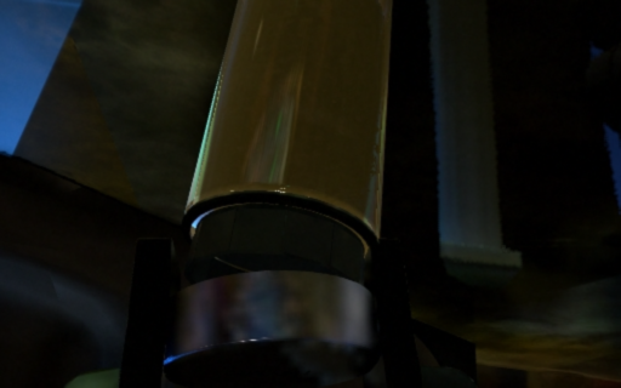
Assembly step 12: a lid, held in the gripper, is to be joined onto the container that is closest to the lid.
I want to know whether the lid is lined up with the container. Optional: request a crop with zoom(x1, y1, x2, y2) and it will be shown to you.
zoom(150, 28, 510, 388)
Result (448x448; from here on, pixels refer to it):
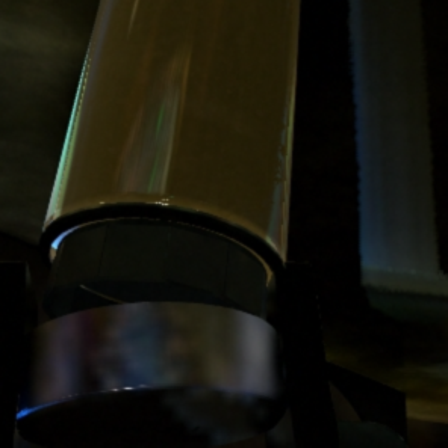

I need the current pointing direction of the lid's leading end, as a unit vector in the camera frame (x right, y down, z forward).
[-0.06, -0.87, 0.50]

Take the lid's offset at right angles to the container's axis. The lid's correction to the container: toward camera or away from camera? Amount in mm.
Toward camera, 1.9 mm.

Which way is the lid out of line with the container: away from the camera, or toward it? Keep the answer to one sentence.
It is out of line away from the camera.

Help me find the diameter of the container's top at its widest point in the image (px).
223

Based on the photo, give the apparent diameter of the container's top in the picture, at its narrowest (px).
81

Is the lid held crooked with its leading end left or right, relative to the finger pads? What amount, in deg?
0°

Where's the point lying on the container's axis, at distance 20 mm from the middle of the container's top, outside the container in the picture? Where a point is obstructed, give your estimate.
(135, 445)

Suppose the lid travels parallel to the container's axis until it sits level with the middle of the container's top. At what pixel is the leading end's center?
(153, 328)

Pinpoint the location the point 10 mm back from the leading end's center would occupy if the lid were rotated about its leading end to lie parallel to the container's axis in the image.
(140, 410)

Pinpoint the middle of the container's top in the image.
(153, 324)

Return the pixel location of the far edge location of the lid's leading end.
(144, 387)

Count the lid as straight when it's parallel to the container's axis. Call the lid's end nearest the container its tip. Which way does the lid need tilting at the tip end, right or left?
Right

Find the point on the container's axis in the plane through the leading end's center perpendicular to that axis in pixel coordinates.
(150, 347)
